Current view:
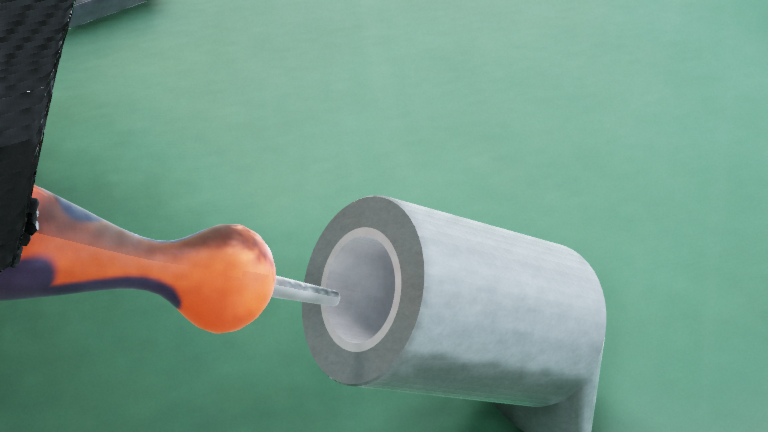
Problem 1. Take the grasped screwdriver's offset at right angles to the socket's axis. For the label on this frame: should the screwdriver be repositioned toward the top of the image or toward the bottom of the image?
Top
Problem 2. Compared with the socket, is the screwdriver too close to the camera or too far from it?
Too close
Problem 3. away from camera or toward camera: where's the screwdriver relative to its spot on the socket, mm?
toward camera, 1.6 mm
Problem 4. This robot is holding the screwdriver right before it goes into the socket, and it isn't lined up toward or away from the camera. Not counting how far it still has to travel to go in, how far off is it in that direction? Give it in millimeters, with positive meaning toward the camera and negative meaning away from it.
+1.6 mm
